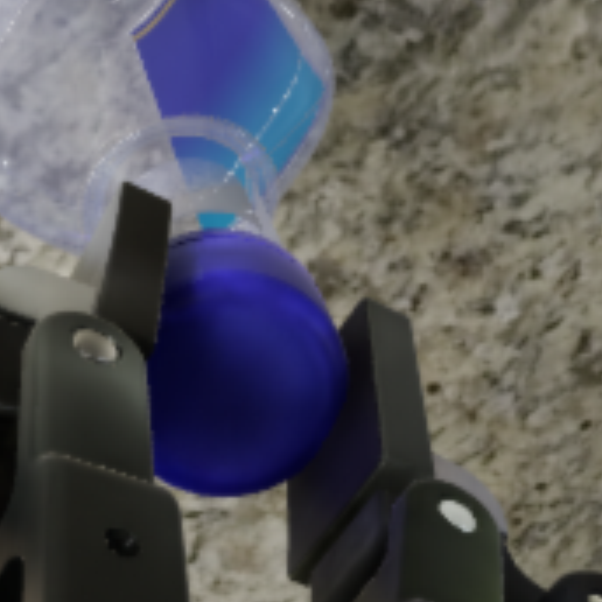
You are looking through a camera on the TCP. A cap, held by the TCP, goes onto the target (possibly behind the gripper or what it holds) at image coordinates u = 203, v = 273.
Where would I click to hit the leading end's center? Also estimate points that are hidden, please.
[215, 336]

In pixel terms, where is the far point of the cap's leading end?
[247, 433]

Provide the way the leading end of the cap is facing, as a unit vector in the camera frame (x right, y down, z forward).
[-0.06, -0.24, 0.97]

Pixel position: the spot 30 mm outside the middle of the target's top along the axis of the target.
[245, 400]

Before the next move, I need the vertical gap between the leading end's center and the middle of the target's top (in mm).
20

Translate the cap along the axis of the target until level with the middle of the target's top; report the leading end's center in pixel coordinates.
[189, 256]

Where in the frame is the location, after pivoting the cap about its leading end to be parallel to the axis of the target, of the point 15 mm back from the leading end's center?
[238, 406]

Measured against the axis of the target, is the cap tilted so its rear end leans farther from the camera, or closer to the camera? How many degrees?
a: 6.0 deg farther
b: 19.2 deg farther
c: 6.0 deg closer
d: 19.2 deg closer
d

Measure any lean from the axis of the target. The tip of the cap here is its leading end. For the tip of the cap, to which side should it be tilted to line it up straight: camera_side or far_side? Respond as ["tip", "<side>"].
["tip", "camera_side"]

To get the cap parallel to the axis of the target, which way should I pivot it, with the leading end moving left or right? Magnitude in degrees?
1.1 deg left

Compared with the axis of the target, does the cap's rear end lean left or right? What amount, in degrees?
1.1 deg left

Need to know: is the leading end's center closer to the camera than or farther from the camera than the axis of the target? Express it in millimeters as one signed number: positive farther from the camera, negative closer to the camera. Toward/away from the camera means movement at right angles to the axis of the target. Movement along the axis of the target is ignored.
-4

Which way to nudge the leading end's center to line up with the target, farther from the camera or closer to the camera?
farther
